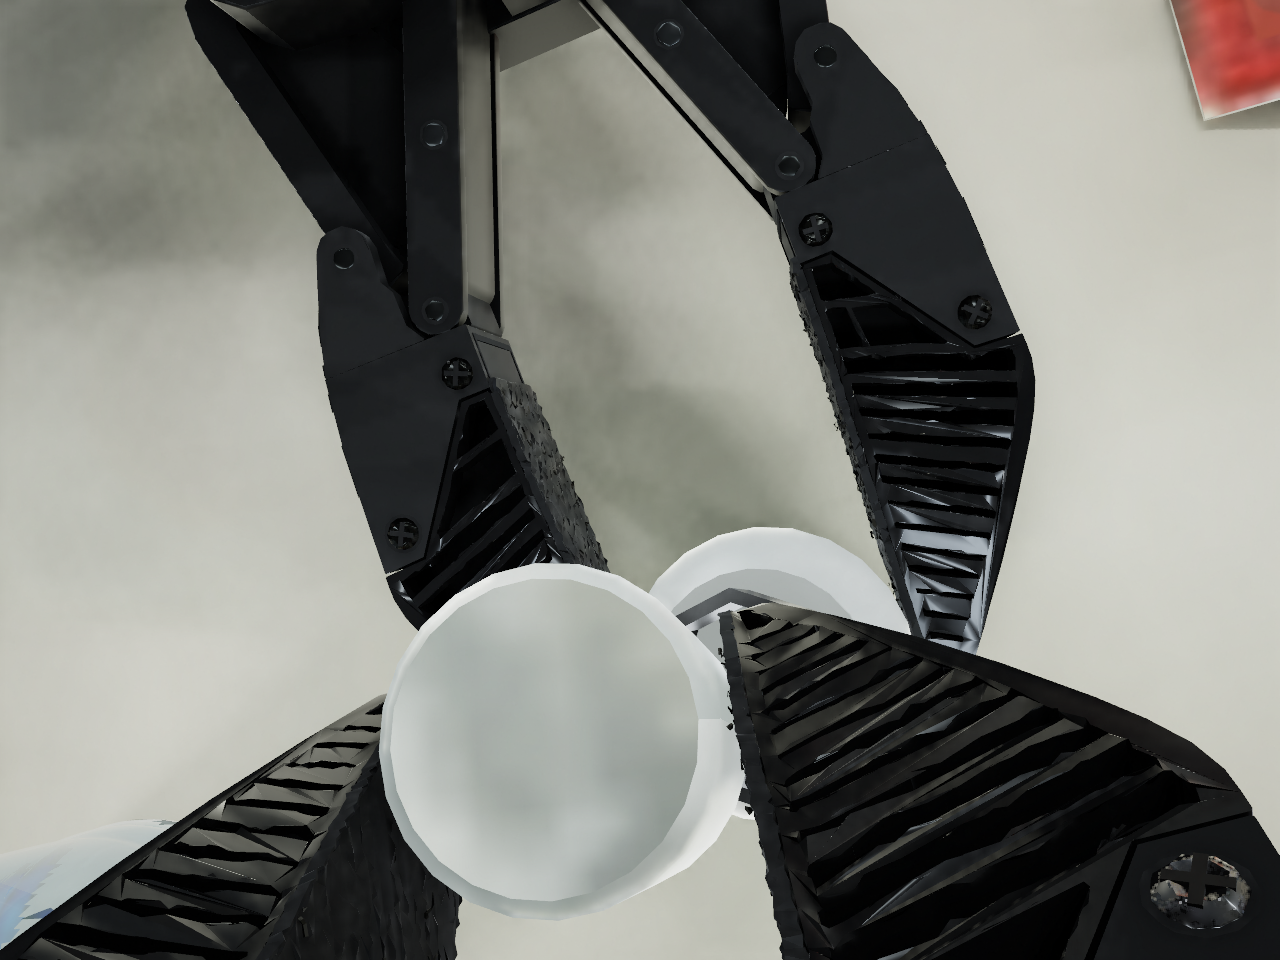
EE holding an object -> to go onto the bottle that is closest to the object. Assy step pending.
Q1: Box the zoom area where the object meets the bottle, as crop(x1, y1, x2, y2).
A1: crop(230, 230, 960, 960)
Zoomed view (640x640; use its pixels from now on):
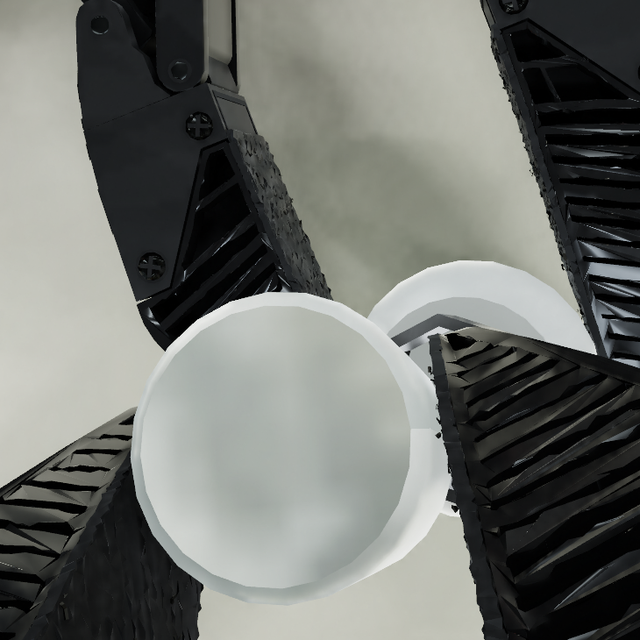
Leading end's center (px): (330, 452)
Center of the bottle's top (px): (445, 407)
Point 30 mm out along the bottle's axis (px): (413, 431)
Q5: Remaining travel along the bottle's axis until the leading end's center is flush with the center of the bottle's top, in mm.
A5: Hard to tell from nearly end-on: about 0 to 11 mm. A side view would help.
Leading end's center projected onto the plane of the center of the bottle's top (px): (346, 443)
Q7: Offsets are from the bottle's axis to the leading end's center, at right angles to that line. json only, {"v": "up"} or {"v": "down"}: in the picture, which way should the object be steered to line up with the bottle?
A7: {"v": "up"}
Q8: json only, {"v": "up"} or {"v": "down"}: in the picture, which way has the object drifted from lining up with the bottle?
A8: {"v": "down"}
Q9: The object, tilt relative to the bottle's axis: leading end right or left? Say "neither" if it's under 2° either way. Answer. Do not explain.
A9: neither
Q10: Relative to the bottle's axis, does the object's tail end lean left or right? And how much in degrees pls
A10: 1° right
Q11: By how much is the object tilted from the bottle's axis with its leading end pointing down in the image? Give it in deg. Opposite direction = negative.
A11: +8
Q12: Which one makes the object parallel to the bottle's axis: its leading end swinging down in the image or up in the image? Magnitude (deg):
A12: 8° up
